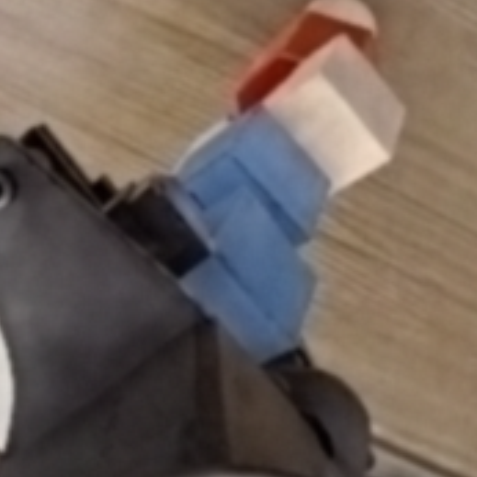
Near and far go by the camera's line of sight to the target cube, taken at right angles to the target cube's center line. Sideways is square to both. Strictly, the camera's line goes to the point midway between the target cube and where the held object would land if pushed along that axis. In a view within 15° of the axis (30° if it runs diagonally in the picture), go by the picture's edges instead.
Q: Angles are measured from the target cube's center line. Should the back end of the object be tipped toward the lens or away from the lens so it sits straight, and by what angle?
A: Away from the lens, 10°

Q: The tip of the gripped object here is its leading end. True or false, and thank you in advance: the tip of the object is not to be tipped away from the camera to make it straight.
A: True

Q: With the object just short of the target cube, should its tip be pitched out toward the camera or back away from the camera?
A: Out toward the camera

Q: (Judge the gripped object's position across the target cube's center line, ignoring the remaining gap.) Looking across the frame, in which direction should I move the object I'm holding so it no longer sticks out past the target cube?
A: To the left.

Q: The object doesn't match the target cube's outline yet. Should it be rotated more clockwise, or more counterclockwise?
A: It should be rotated more counterclockwise.

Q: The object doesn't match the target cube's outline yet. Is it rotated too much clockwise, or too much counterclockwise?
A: It's rotated too much clockwise.

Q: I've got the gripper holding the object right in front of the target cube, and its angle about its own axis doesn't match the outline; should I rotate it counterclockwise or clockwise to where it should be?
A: Rotate it 3° counterclockwise.

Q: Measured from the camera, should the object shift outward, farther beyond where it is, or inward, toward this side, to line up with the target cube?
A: Inward

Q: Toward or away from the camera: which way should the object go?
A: Toward the camera
